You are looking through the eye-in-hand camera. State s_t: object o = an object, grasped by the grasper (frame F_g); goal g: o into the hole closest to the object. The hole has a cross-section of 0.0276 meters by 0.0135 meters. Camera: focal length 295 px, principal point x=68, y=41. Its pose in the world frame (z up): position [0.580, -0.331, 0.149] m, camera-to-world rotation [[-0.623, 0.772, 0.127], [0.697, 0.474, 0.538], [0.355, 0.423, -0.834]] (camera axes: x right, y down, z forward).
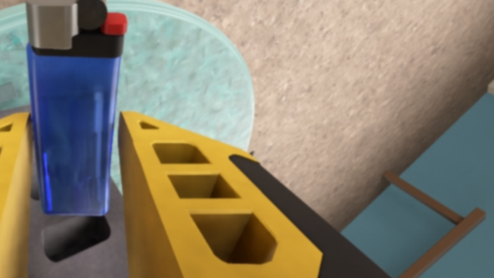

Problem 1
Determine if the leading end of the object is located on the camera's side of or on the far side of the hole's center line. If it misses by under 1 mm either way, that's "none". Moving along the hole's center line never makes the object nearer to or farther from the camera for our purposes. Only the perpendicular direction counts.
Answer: none
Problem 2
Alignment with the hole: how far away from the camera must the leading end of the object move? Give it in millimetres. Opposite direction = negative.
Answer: 0
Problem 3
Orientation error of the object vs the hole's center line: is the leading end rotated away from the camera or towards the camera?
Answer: away
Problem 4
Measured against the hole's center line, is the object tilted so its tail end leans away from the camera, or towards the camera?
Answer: towards
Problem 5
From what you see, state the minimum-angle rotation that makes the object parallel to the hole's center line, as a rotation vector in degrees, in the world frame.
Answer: [1, -1, -1]
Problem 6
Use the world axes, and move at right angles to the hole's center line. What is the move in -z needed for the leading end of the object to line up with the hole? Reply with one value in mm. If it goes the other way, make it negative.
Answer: -1
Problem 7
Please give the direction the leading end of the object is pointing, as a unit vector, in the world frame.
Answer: [0.74, 0.67, -0.02]
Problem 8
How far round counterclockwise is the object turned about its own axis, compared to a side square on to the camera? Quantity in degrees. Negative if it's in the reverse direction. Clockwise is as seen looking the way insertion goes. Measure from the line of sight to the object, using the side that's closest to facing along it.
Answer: -3
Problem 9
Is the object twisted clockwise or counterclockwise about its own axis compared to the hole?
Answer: clockwise
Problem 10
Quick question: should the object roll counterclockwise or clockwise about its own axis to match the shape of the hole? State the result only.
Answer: counterclockwise
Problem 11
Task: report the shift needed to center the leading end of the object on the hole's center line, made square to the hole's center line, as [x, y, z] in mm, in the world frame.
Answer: [-0.5, 0.6, 0.9]
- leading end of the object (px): x=74, y=202
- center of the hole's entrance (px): x=76, y=234
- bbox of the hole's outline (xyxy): [40, 209, 110, 261]
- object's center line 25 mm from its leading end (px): x=75, y=155
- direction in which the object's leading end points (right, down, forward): [0.00, 0.88, 0.47]
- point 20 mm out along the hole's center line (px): x=77, y=201
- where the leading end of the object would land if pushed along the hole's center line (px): x=73, y=232
